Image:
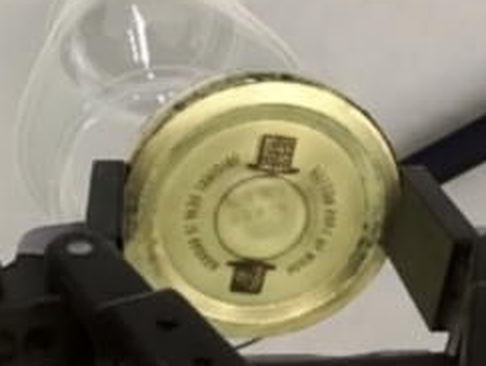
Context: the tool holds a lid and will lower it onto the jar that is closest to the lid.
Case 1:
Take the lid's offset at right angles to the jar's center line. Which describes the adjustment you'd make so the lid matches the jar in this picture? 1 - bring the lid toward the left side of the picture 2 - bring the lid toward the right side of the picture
1
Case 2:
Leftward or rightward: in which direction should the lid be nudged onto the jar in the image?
Leftward
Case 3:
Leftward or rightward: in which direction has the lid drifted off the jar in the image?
Rightward
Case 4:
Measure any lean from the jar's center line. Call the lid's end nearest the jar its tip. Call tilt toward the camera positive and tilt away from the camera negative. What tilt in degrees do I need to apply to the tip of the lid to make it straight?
+3.3°
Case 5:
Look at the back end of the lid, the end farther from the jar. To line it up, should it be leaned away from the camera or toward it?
Away
